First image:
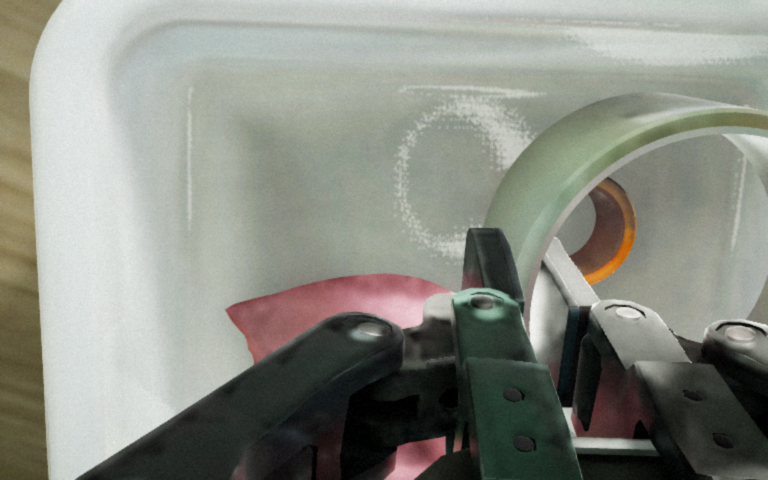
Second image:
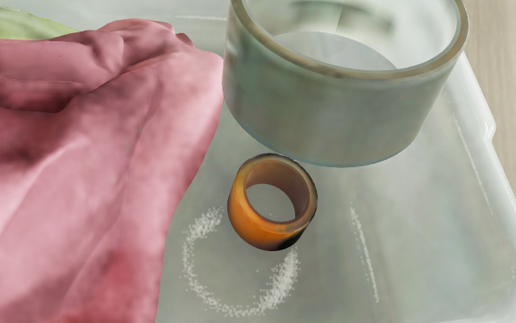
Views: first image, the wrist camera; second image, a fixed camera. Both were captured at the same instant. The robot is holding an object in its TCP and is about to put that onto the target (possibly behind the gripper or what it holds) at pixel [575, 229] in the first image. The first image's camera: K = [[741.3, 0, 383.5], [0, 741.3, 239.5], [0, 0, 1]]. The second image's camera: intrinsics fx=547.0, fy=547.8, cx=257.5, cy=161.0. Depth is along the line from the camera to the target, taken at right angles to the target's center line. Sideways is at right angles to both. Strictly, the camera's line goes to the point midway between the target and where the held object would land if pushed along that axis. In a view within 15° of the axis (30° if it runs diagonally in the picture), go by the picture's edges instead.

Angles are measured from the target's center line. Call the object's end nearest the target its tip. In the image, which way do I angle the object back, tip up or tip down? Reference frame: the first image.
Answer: Tip down
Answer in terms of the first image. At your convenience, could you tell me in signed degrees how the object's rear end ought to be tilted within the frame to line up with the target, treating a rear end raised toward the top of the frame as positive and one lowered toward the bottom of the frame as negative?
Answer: +7°
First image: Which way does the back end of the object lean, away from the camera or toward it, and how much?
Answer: Toward the camera, 4 degrees.
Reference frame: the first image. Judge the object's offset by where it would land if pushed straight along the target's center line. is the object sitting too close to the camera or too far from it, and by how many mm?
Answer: too close to the camera, 12.2 mm
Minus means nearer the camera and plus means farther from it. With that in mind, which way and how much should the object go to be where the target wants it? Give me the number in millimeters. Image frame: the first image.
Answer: +12.2 mm
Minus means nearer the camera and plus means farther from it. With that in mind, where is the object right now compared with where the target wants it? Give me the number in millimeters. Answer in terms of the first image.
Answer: -12.2 mm
